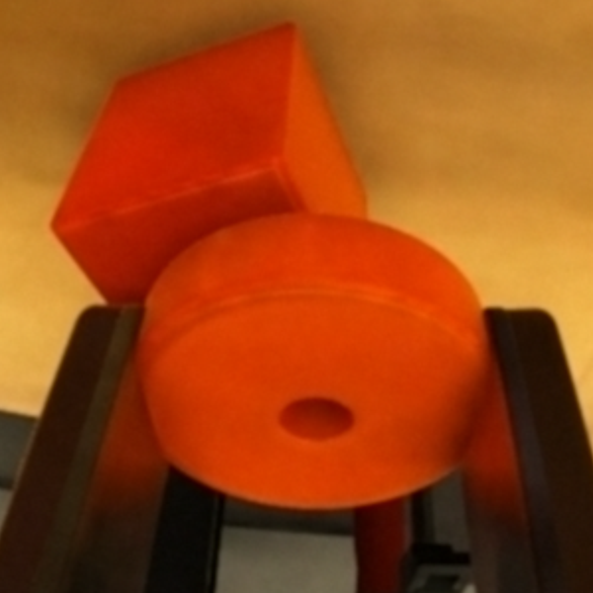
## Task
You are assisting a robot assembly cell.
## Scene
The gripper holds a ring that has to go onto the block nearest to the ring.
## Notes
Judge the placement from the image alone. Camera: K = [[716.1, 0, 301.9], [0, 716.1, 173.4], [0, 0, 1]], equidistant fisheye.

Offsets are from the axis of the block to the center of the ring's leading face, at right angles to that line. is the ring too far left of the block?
no
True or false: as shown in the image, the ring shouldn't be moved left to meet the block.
False
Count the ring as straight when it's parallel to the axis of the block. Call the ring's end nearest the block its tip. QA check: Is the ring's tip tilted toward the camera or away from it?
The tip is tilted 3° away from the camera.
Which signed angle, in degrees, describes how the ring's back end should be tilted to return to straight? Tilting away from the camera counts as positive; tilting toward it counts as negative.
+3°
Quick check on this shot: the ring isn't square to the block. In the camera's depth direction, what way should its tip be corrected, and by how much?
Toward the camera, 3°
